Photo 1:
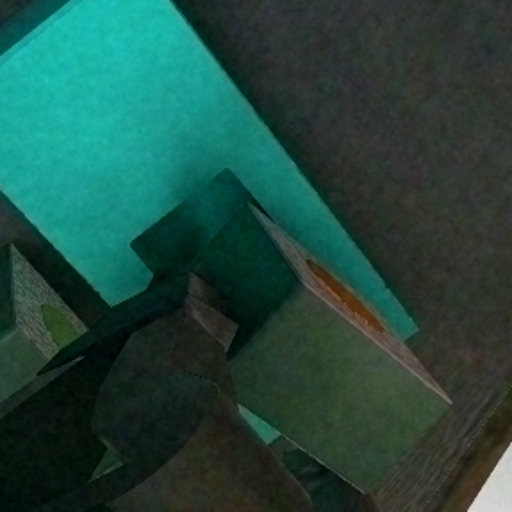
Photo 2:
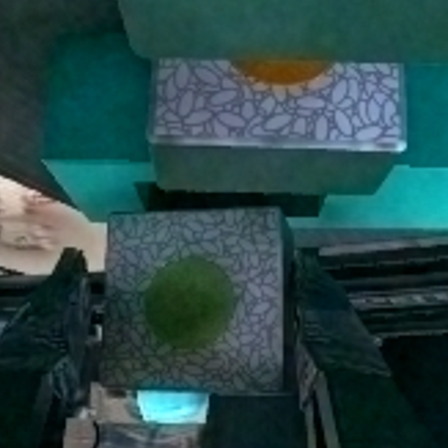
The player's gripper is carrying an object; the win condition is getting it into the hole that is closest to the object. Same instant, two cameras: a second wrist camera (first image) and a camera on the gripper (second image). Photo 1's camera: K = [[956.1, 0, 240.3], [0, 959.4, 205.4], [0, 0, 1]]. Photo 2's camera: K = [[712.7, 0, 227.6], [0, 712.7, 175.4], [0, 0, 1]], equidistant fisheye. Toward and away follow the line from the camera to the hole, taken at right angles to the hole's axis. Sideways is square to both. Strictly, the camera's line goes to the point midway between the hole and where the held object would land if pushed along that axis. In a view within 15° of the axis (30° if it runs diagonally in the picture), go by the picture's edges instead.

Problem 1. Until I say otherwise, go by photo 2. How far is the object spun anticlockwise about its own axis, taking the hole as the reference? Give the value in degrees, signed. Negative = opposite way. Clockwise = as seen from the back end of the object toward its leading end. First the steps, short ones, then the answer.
Across its leading end, its midline runs from [123, 223] to [288, 218]
Matched to the hole, that would run from [119, 219] to [288, 222]
So it's rolled about 11° anticlockwise
=> 11

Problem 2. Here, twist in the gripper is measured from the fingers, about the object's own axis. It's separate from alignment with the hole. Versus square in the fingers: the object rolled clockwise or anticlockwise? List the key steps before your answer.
Across its leading end, its midline runs from [123, 223] to [288, 218]
Square in the fingers, that would run from [119, 218] to [288, 222]
So it's rolled about 13° anticlockwise
=> anticlockwise

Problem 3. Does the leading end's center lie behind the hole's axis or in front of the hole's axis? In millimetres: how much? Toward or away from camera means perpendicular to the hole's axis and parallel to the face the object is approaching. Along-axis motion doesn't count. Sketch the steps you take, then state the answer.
Photo 2: leading end at [203, 221], hole at [231, 200]
Photo 1: leading end at [276, 295], hole at [238, 277]
Let g be the gap along the axis, d the offset away from photo 2's camera, and s the offset to the right in photo 2
s ≈ -5.9 mm
In photo 2 it looks 4.5 mm out along the axis: 0.96 g + 0.29 d + 0.01 s = 4.5
In photo 1 it looks 4.9 mm across the axis (right is positive): 0.99 d - 0.15 s = 4.9
Solving: g = 3.5 mm, d = 4.1 mm
=> behind, 4.1 mm

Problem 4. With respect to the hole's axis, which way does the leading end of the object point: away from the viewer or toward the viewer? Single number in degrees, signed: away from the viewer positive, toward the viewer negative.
-1

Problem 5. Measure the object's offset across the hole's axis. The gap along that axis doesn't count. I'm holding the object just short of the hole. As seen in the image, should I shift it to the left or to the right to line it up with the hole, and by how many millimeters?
To the right, 5.9 mm

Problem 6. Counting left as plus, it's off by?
5.9 mm

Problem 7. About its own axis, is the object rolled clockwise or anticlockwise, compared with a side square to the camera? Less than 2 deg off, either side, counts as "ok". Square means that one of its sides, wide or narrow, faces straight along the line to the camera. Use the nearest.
anticlockwise
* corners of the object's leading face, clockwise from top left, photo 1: [245, 198], [376, 307], [305, 383], [169, 281]
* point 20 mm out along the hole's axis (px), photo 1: [264, 326]
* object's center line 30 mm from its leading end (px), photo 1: [324, 374]
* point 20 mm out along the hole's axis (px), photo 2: [229, 294]
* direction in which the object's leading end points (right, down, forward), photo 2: [0.02, -0.95, 0.31]
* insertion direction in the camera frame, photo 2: [0.03, -0.95, 0.32]
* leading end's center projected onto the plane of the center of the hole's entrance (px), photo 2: [204, 205]
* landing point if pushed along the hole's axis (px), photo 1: [271, 287]

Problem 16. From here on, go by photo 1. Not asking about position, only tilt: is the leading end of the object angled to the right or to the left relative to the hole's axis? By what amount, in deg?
left, 1 deg

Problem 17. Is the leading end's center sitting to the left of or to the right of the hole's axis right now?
right

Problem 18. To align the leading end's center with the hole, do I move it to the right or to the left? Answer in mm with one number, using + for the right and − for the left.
-4.7
